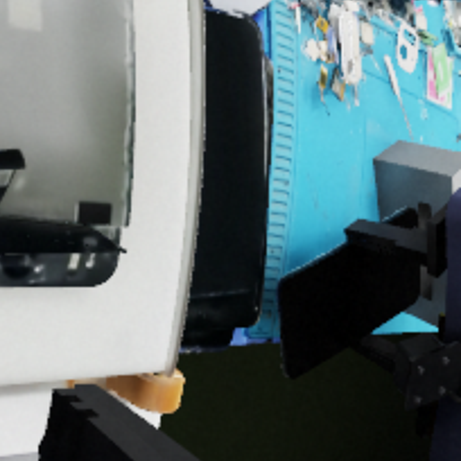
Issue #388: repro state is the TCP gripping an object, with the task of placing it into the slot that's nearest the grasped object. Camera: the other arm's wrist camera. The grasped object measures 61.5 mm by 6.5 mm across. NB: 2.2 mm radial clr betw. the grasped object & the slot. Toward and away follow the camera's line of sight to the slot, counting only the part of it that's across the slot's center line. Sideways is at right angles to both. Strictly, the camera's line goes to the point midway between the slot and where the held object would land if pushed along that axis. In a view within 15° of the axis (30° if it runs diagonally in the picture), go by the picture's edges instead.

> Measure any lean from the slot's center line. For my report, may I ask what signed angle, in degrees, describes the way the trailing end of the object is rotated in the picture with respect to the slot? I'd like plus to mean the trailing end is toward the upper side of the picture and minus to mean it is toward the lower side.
+6°

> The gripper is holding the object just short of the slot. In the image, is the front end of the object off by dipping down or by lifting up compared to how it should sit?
down

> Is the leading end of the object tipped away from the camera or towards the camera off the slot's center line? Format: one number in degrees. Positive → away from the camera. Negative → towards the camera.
-6

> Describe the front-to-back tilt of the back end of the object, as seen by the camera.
Leaning away from the camera

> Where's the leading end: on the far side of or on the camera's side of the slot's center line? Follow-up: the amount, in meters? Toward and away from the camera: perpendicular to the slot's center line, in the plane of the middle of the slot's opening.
Camera's side, 0.0140 m

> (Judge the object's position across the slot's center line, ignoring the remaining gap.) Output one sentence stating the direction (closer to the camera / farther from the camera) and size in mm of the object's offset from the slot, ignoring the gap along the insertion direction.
The object is 14.0 mm closer to the camera.
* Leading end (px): (417, 252)
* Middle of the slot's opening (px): (426, 252)
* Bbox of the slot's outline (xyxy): [418, 202, 432, 299]
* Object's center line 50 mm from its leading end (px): (370, 282)
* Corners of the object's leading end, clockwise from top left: (411, 207), (418, 209), (421, 295), (414, 291)

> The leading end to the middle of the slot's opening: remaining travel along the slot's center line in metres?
Hard to tell at this size: roughly 0.0000 to 0.0400 m. A closer look would settle it.
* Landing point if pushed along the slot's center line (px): (434, 236)
